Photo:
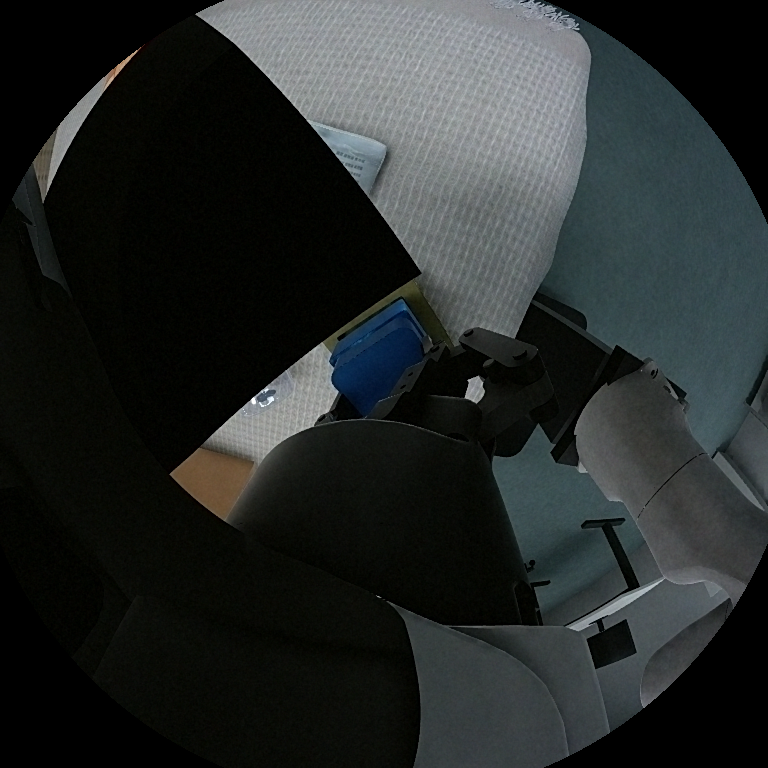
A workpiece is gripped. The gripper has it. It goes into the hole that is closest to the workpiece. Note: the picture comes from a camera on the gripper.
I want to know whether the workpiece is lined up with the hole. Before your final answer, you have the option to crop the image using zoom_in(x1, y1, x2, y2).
zoom_in(320, 230, 510, 420)
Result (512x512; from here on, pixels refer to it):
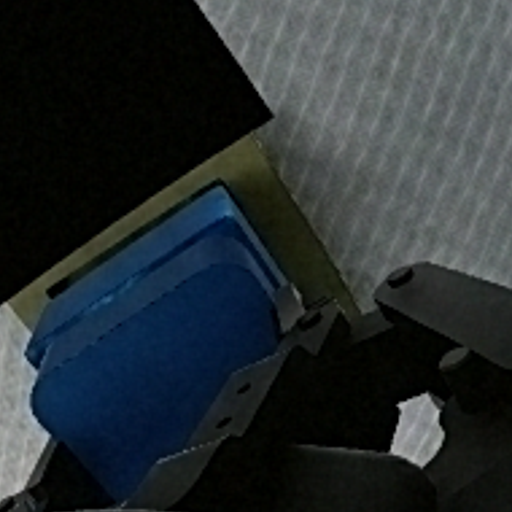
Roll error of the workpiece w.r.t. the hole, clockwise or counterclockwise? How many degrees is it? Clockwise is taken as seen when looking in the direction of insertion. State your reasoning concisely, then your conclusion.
Across its leading end, its midline runs from (106, 386) to (281, 272)
Matched to the hole, that would run from (104, 384) to (283, 274)
So it's rolled about 1° counterclockwise
=> Counterclockwise, 1 deg
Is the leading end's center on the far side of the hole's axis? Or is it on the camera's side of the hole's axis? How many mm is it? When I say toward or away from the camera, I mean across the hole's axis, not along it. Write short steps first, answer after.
Leading end at (191, 330), hole at (188, 318)
Gap along the axis ≈ 11.0 mm
Pushed straight in, it lands at (191, 316)
Its miss has a component of 1.2 px towards the camera
Scale that way ≈ 2.94 px/mm
Offset = 1.2 / 2.94 = 0.4 mm
=> Camera's side, 0.4 mm
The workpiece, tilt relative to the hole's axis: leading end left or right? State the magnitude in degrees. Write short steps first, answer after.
Leading end at (191, 330)
50 mm back along its center line: (196, 407)
If it were straight, that would be at (190, 411)
The difference has a component of 6.3 px right
At about 4.11 px/mm, that's 6.3 / 4.11 = 1.5 mm
Its back end leans asin(1.5 / 50) = 2° that way, so its leading end points left
=> Left, 2 deg
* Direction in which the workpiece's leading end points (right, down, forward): [0.00, -0.47, 0.88]
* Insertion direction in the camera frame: [0.03, -0.49, 0.87]
